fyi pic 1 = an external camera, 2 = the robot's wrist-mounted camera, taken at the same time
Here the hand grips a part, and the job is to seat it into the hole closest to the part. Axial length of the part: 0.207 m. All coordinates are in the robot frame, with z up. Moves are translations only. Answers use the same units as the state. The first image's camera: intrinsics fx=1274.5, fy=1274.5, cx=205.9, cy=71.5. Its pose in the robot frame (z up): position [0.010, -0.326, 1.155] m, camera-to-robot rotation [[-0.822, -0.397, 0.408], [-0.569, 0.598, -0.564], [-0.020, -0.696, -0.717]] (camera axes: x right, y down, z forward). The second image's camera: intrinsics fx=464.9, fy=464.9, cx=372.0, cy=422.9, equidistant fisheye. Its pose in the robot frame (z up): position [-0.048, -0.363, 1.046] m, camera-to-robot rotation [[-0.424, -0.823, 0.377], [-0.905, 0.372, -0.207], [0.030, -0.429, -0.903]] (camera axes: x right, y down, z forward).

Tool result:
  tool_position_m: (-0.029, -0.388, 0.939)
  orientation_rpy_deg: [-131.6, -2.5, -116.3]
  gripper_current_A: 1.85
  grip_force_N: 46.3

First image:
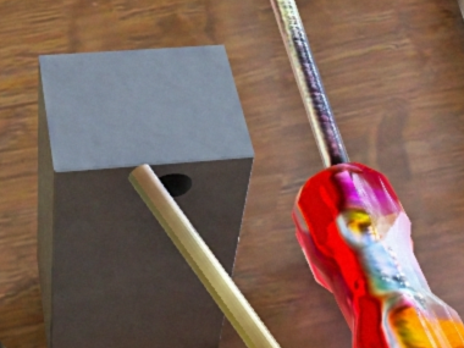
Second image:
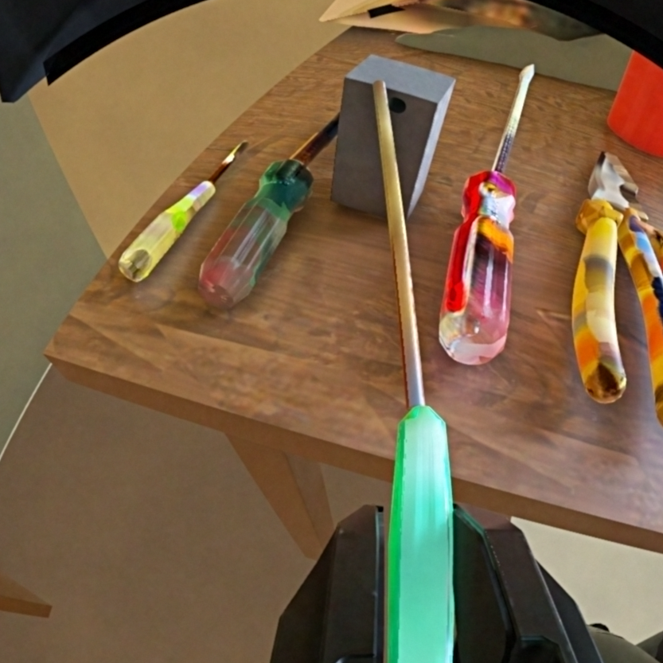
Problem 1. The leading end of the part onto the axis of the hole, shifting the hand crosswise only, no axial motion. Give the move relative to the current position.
(-0.005, -0.005, -0.010)
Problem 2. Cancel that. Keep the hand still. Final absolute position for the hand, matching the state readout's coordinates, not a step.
(-0.029, -0.388, 0.939)
